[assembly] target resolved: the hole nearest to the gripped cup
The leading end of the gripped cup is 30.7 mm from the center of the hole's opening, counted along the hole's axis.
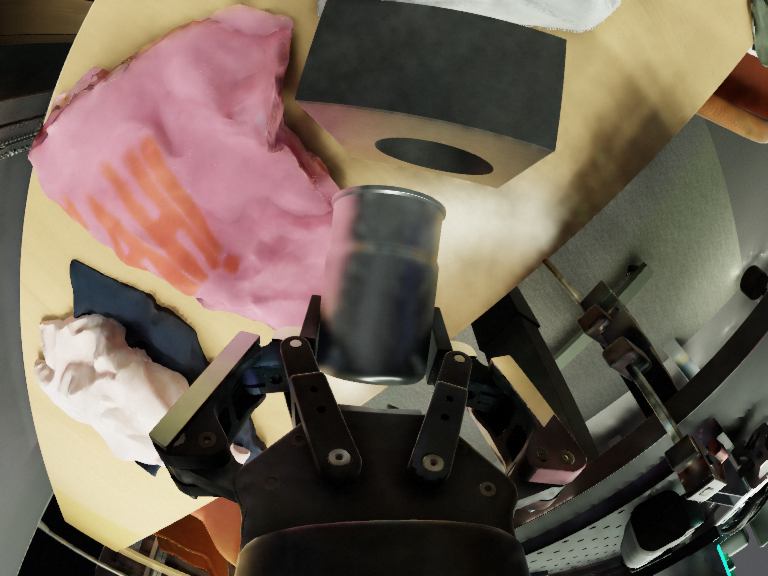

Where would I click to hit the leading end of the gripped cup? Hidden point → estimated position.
(388, 208)

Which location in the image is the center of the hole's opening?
(433, 157)

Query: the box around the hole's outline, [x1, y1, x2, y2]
[374, 137, 493, 174]

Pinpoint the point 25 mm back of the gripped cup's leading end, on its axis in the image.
(383, 256)

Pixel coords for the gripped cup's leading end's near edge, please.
(388, 185)

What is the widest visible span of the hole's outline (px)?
121

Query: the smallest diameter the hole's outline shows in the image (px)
27

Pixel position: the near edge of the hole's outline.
(440, 143)

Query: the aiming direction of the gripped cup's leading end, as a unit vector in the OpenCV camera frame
[0.11, -0.99, 0.11]

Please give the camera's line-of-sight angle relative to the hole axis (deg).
77

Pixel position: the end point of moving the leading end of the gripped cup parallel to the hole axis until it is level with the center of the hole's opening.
(401, 150)

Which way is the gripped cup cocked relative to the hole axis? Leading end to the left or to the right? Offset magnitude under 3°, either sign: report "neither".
left

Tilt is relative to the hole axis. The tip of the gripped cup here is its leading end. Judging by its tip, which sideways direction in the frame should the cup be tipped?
Right

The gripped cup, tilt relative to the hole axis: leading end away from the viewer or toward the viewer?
away

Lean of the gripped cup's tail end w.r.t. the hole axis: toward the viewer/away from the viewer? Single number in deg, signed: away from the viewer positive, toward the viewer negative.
-16
